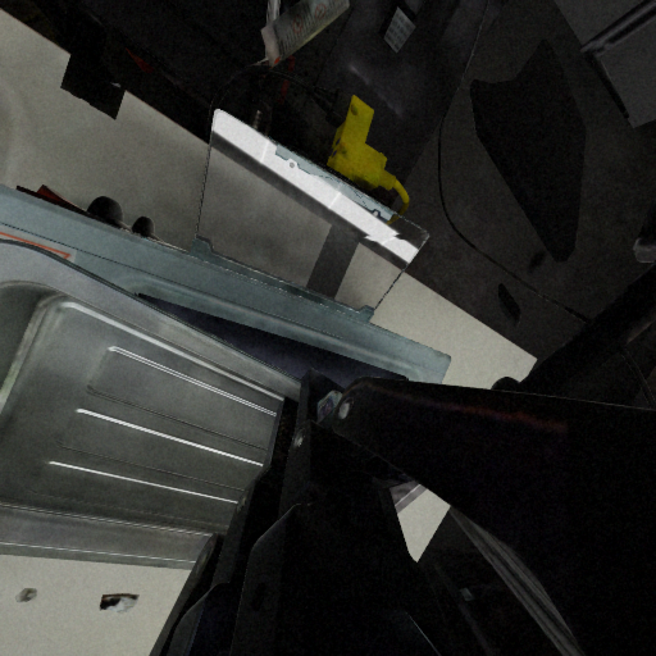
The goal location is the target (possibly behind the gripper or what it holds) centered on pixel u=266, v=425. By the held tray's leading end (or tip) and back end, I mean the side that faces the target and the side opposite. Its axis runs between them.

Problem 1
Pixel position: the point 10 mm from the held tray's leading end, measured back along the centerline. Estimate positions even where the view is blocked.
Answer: (232, 488)

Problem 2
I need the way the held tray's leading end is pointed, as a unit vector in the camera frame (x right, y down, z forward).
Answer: [-0.19, -0.42, 0.89]

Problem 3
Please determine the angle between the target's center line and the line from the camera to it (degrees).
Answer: 34°

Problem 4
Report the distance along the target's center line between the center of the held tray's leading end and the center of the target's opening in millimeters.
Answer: 39 mm

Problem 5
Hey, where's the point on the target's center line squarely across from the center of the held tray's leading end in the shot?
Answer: (268, 465)

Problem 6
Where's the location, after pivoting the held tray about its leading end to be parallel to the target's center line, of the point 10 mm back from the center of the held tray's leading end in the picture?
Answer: (233, 485)

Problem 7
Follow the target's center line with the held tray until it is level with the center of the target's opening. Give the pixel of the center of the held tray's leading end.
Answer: (241, 427)

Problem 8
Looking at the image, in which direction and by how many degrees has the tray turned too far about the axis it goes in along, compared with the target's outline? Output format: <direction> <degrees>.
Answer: clockwise 14

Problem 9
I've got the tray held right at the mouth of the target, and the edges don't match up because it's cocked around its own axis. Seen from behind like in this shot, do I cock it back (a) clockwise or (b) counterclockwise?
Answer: b

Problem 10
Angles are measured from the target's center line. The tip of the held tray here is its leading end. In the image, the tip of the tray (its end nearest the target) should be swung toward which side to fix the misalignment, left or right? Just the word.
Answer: left

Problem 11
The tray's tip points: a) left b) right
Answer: b

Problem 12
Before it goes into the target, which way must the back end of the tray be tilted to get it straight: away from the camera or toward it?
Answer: The back end must be tilted 13° toward the camera.

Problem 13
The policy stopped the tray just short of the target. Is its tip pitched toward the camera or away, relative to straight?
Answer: Its tip is pitched toward the camera.

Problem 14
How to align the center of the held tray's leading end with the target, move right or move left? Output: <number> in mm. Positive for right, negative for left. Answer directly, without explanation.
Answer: +18

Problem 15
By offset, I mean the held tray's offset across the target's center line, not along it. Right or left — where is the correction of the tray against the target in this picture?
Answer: Right

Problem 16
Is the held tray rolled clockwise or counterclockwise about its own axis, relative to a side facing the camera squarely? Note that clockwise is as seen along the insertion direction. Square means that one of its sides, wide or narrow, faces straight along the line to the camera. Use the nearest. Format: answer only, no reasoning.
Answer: clockwise
